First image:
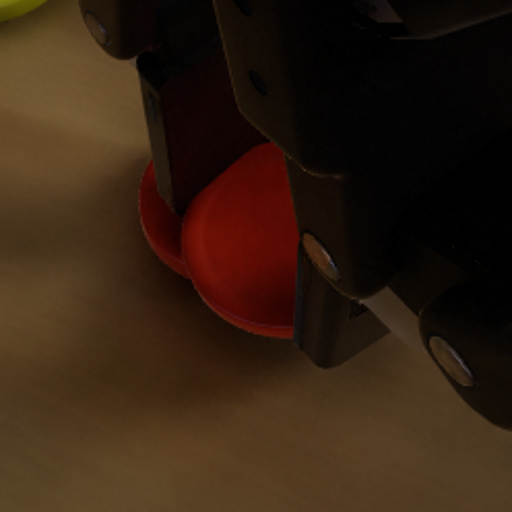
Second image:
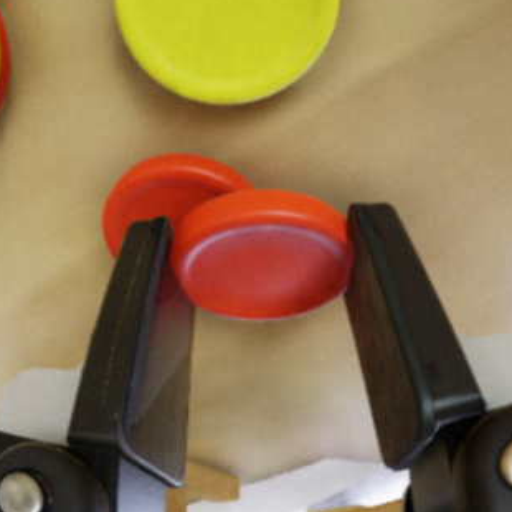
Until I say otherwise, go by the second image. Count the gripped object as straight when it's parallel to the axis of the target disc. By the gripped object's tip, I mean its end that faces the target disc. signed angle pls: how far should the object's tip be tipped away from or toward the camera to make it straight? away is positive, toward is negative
+10.5°

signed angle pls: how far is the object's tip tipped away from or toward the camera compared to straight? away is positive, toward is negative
-10.5°

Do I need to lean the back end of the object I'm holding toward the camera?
Yes.

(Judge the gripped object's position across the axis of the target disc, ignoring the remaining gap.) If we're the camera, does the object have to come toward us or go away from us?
away from us

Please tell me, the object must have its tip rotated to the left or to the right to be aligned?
To the right.

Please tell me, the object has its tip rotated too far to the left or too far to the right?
Too far to the left.

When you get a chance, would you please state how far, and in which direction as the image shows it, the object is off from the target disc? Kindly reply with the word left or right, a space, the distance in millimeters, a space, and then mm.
right 14.3 mm
